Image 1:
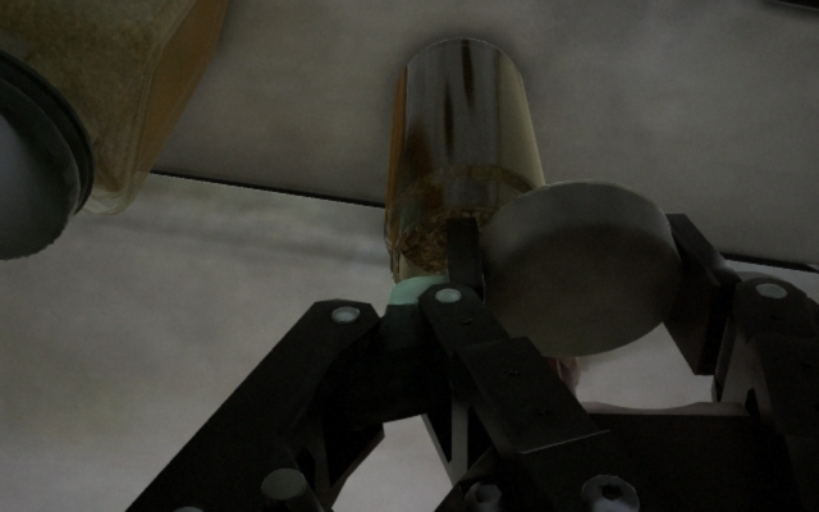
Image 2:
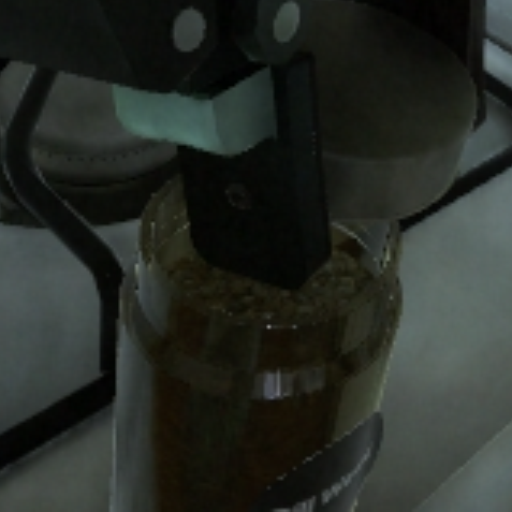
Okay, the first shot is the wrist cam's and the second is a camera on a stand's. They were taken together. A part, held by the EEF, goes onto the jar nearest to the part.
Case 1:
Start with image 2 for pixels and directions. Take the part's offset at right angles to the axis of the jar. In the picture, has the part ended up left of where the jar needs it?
No

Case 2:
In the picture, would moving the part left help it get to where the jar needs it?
Yes

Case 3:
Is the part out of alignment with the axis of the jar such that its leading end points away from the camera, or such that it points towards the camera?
away

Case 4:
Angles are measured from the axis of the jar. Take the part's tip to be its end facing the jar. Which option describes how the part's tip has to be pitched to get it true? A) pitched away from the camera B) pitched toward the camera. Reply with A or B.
B

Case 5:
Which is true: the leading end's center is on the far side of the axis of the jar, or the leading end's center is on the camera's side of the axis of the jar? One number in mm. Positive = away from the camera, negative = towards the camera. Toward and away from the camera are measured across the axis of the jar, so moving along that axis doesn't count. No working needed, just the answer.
+22.6

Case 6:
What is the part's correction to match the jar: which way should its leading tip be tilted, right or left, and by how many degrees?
Right, 4 degrees

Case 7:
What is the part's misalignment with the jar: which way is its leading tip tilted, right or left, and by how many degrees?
Left, 4 degrees
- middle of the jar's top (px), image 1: [470, 267]
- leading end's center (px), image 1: [569, 254]
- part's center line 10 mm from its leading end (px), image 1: [576, 286]
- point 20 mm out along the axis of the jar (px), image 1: [474, 327]
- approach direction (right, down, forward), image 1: [0.02, -0.66, 0.75]
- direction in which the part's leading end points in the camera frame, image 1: [0.01, -0.71, 0.70]
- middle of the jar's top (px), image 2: [275, 229]
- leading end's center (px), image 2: [333, 131]
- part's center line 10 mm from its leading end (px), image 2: [345, 86]
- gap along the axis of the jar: 2.9 mm
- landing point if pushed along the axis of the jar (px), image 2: [330, 145]
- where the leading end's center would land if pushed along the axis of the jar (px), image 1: [567, 246]

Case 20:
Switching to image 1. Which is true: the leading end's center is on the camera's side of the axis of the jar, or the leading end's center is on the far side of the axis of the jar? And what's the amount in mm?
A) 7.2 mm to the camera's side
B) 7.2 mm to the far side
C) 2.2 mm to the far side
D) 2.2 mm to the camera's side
D

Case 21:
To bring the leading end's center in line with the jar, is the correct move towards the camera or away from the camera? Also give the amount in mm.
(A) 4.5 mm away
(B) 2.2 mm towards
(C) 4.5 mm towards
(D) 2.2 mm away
D
